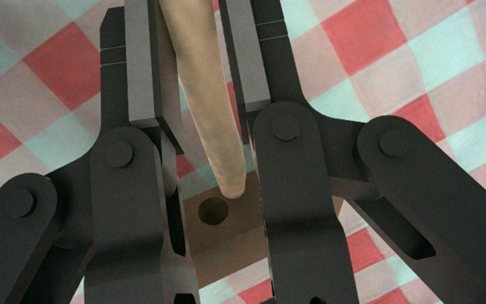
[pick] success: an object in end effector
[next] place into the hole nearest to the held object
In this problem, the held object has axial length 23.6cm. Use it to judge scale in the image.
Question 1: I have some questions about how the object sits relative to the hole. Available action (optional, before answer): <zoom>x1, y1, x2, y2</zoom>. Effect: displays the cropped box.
<zoom>150, 130, 310, 290</zoom>
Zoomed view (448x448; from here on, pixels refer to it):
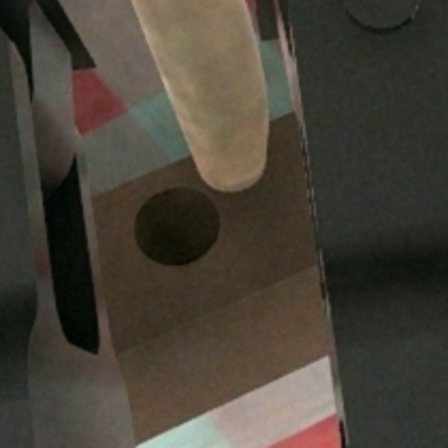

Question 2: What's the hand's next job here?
Tilt the object's rear end 4 deg away from the camera, pivoting on its leading end. Shift the object 12.6 mm left and 4.7 mm toward the camera. Then guide it straight in.

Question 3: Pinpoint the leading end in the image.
(231, 160)

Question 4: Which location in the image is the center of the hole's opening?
(176, 225)

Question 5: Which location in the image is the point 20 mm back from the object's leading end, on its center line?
(221, 112)

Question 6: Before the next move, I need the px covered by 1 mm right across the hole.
5.4

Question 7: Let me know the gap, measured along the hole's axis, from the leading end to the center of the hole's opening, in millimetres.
10.9

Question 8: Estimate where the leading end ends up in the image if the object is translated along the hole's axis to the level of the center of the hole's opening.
(236, 187)

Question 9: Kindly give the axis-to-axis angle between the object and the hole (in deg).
4
